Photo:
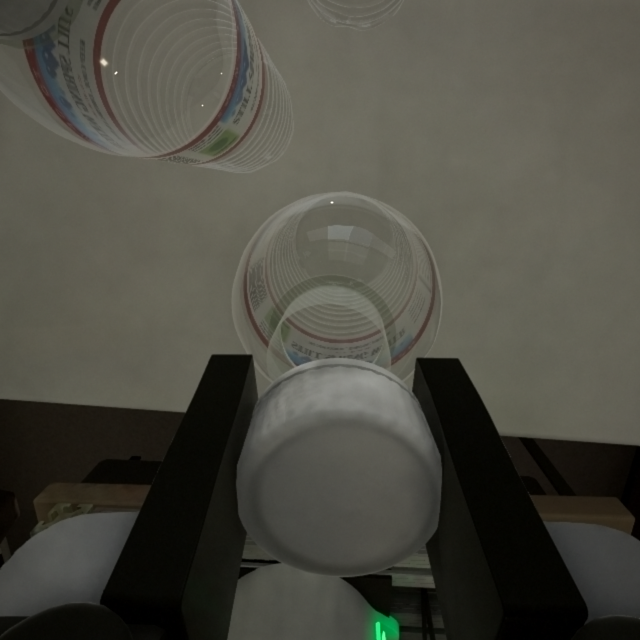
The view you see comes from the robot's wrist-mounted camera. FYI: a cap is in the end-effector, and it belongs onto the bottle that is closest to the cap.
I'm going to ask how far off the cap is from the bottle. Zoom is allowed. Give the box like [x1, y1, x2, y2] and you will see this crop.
[130, 150, 490, 510]
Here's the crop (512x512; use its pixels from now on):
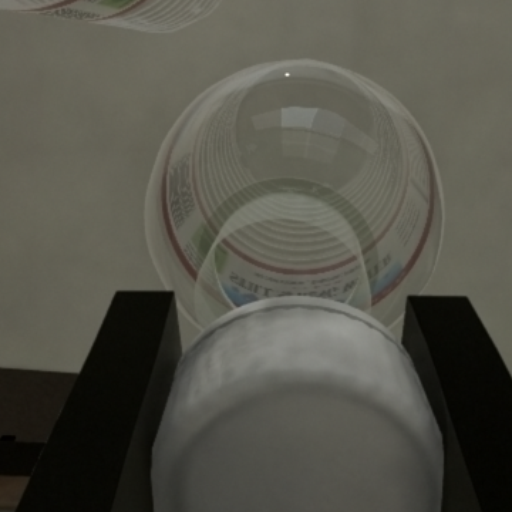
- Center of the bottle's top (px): [286, 268]
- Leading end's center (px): [294, 406]
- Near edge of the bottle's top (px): [294, 177]
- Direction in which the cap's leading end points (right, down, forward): [0.02, -0.31, 0.95]
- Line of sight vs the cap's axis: 34.5°
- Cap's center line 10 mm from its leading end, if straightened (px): [291, 466]
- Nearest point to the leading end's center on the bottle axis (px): [274, 360]
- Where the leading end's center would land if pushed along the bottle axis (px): [300, 303]

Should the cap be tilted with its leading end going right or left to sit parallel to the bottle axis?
Right

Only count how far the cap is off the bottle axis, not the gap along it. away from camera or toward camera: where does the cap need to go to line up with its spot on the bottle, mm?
toward camera, 5.7 mm

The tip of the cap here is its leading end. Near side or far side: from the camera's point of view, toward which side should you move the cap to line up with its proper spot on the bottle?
Near side
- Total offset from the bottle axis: 6.3 mm
